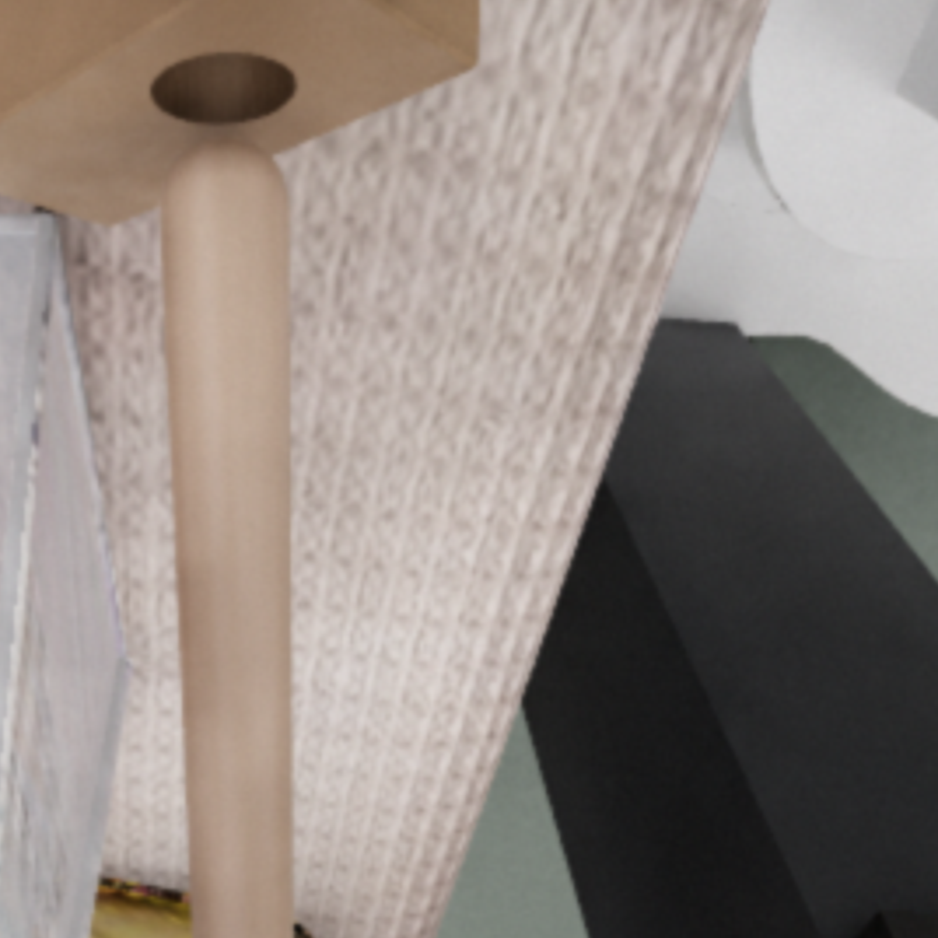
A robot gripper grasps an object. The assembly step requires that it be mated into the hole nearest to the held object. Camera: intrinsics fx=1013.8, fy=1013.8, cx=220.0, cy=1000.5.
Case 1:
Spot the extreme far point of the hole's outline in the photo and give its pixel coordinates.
[224, 124]

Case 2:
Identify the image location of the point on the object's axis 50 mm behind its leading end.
[234, 610]

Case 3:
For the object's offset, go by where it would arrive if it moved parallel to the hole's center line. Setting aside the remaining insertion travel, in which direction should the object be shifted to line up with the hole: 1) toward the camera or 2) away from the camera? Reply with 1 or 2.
1

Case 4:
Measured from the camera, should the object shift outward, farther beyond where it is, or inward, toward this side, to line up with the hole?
Inward

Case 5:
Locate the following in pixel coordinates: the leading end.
[222, 151]

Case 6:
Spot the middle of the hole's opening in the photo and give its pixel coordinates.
[223, 90]

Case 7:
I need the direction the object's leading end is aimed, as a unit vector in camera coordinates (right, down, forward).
[-0.03, -0.94, -0.33]

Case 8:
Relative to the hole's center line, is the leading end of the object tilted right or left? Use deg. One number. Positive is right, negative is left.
0

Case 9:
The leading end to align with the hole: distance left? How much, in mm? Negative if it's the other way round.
-0.3

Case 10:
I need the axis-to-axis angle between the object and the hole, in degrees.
1°
